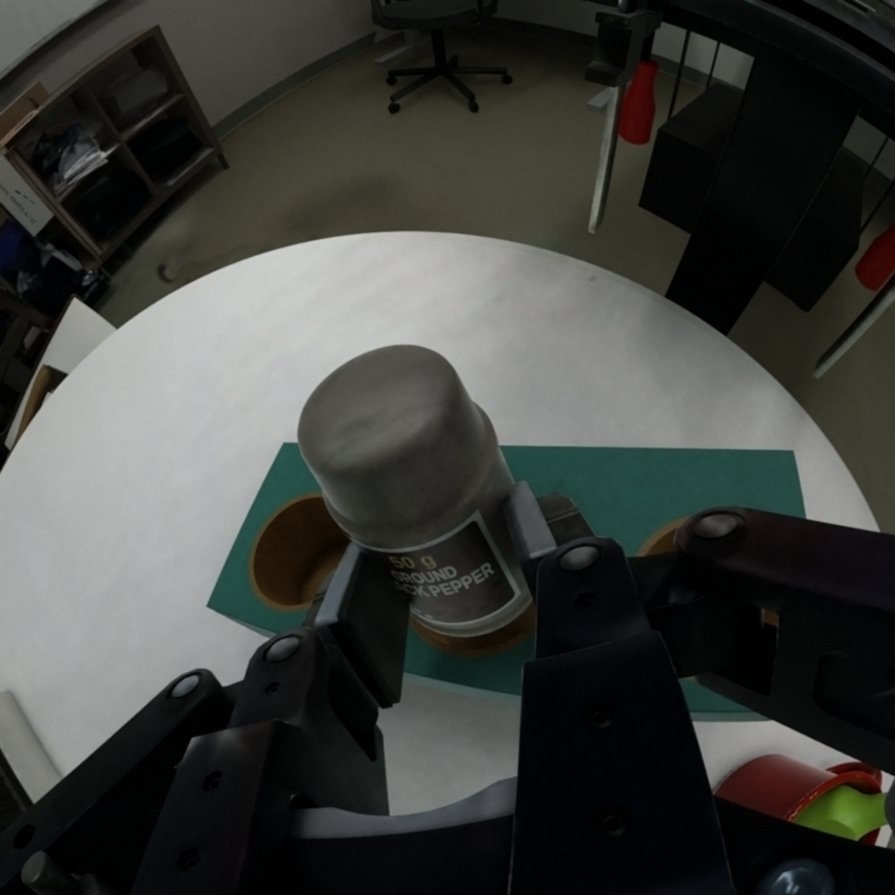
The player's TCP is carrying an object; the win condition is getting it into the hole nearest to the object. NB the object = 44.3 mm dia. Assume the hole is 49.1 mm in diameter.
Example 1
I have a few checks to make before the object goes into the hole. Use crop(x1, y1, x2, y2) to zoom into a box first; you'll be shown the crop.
crop(230, 300, 630, 700)
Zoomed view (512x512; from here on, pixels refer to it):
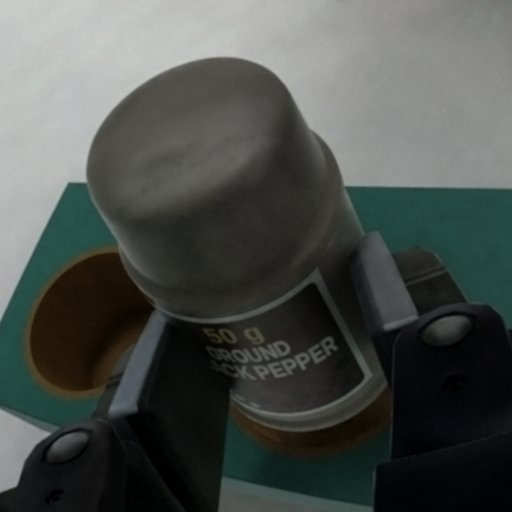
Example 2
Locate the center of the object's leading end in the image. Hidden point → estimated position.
(306, 339)
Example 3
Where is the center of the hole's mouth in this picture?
(316, 353)
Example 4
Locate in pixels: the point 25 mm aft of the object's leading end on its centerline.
(274, 284)
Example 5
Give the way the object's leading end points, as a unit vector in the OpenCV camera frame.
[0.29, 0.63, 0.72]
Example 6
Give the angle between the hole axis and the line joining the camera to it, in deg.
26.2
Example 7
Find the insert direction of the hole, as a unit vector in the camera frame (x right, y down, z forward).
[0.30, 0.60, 0.74]
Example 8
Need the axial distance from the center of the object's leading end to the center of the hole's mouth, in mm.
16.5
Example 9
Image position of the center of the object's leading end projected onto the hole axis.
(298, 327)
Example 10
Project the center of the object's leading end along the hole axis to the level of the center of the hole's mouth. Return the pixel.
(324, 364)
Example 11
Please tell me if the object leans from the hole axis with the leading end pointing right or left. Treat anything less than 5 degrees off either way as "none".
none
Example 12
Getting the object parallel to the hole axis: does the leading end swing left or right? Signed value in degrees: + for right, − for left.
0.8
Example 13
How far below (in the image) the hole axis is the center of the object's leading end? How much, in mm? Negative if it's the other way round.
3.3
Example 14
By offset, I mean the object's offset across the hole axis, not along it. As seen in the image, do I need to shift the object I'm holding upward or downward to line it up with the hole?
upward
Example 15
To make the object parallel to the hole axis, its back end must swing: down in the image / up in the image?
Down
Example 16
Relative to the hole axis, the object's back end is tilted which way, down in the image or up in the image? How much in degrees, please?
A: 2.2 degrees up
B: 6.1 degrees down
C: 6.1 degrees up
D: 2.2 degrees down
A
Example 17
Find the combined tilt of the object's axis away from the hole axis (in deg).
2.3
